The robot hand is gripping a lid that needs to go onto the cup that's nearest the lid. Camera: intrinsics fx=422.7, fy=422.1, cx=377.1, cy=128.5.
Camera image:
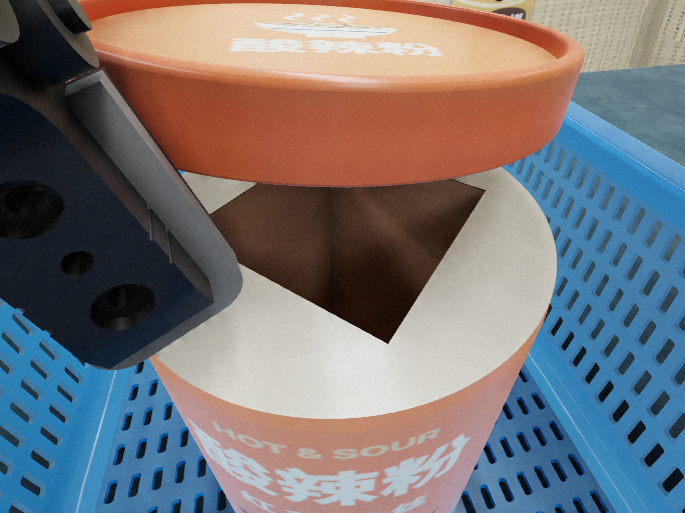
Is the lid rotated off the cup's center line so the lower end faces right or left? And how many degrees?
Left, 4°

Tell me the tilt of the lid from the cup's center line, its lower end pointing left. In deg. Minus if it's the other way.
+4

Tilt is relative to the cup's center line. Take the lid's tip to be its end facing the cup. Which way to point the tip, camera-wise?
Away from the camera.

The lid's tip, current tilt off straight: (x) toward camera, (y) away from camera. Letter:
x

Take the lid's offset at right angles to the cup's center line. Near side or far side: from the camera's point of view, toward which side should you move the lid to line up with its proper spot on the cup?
Near side

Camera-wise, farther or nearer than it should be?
Farther
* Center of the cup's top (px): (346, 209)
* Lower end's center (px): (329, 75)
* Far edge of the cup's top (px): (342, 122)
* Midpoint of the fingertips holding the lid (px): (176, 198)
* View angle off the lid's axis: 74°
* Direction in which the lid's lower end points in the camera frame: [-0.08, 0.92, 0.38]
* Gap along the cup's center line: 34.3 mm
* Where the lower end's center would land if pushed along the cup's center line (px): (332, 182)
